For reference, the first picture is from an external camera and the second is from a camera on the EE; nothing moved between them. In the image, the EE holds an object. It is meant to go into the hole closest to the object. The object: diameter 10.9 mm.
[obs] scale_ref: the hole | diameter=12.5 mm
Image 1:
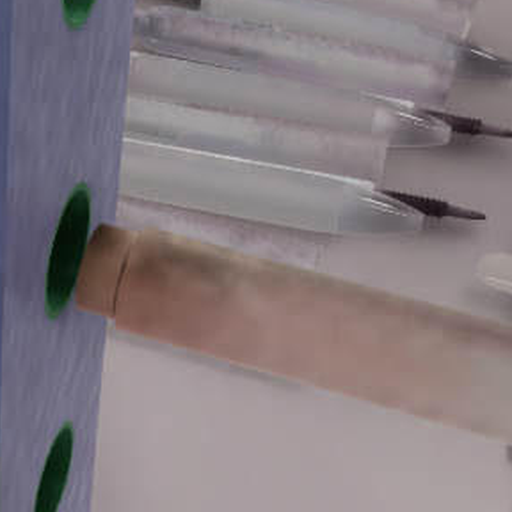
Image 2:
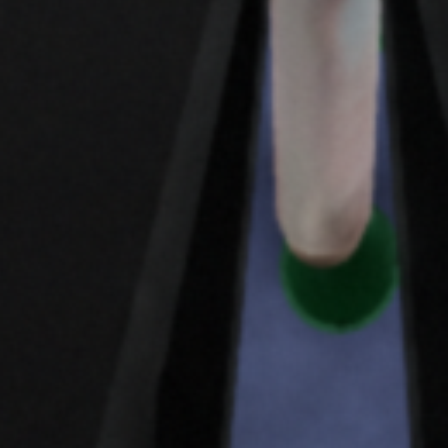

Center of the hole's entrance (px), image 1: (68, 251)
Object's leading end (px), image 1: (91, 266)
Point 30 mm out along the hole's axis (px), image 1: (370, 321)
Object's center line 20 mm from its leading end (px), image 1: (282, 320)
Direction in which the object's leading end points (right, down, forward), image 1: [-0.93, -0.28, 0.25]
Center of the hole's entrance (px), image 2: (340, 260)
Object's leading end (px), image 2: (323, 223)
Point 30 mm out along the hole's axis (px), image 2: (336, 121)
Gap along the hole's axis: 1.8 mm
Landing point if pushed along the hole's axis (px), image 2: (324, 230)
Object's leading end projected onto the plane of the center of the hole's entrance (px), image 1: (74, 262)
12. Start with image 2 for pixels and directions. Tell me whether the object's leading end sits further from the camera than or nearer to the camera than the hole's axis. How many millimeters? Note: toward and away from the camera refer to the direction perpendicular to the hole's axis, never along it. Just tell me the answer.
3.2 mm further
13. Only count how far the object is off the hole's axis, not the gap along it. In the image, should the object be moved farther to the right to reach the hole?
Yes
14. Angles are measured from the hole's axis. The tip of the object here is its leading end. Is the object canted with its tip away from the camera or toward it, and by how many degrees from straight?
Tip toward the camera, 2°
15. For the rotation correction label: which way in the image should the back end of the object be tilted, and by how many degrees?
Left, 2°
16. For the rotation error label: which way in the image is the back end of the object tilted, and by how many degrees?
Right, 2°
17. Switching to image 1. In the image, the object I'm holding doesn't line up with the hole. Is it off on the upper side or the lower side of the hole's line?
lower
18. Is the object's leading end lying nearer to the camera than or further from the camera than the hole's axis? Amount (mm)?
3.5 mm further
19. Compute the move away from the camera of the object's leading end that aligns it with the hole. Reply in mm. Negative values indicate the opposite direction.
-3.5
